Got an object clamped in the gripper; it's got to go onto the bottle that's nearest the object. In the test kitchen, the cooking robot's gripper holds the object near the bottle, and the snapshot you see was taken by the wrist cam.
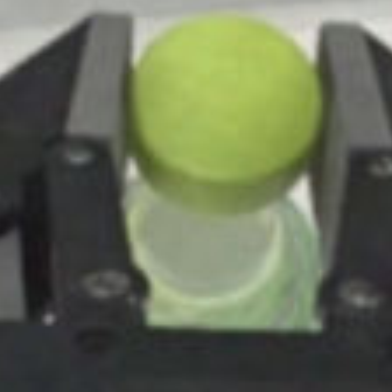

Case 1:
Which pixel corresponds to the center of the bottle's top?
(207, 213)
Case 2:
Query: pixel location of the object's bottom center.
(221, 129)
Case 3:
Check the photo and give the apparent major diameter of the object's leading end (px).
191
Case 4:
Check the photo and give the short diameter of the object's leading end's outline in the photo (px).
169
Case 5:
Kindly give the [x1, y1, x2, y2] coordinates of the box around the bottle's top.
[137, 149, 276, 280]
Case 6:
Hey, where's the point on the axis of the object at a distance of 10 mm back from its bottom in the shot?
(225, 100)
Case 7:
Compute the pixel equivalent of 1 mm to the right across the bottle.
5.6
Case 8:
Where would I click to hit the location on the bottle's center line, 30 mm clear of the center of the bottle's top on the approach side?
(215, 145)
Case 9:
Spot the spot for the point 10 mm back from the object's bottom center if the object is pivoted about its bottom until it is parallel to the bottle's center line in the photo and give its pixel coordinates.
(225, 101)
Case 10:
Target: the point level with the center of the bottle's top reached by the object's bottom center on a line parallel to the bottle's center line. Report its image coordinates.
(212, 199)
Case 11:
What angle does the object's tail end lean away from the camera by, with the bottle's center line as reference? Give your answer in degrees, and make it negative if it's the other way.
1
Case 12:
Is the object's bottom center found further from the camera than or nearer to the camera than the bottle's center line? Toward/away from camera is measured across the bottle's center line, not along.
Further
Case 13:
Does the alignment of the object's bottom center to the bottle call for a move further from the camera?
No
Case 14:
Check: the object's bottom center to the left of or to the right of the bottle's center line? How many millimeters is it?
0.7 mm right
